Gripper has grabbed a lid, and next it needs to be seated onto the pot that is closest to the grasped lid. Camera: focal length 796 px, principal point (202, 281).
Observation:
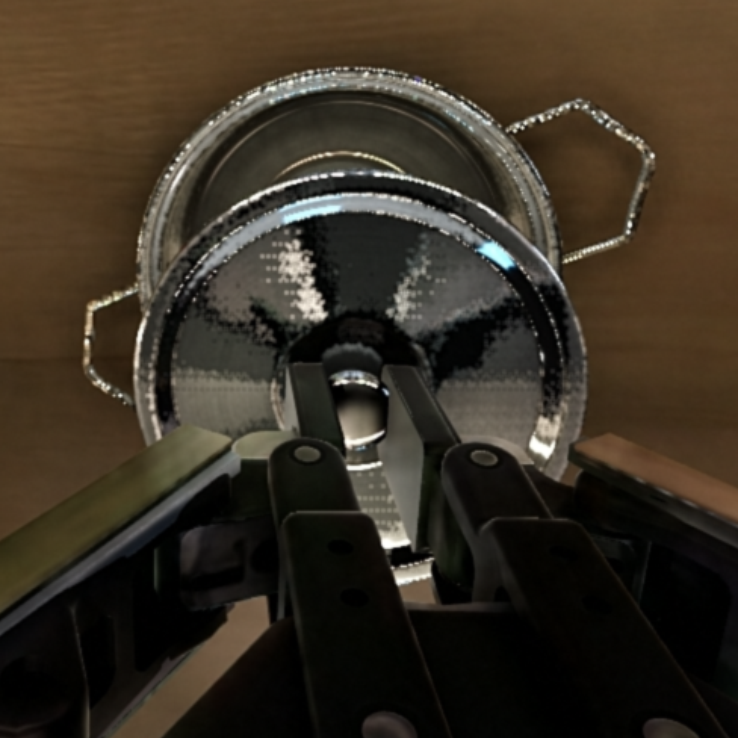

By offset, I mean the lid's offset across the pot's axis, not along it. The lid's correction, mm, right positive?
-1.9 mm

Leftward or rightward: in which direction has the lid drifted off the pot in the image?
Rightward

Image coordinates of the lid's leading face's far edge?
(355, 581)

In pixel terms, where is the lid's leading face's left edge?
(135, 391)

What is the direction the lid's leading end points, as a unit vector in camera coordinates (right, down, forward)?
[0.14, -0.26, 0.95]

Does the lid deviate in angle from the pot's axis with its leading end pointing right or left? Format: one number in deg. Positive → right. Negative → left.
-1.3

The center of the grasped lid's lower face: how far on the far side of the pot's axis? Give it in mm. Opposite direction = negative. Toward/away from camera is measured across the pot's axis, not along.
18.8

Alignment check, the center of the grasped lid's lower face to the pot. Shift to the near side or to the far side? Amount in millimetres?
Near side, 18.8 mm

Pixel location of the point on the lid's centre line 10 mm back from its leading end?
(352, 408)

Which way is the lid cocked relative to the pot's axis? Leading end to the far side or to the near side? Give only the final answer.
Far side

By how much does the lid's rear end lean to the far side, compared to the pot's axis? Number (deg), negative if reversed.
-2.4

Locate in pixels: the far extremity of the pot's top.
(344, 469)

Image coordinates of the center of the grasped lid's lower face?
(351, 389)

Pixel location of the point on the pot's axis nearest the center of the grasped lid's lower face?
(340, 310)

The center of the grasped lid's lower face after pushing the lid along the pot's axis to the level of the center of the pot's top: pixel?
(350, 356)

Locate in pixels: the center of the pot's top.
(340, 283)
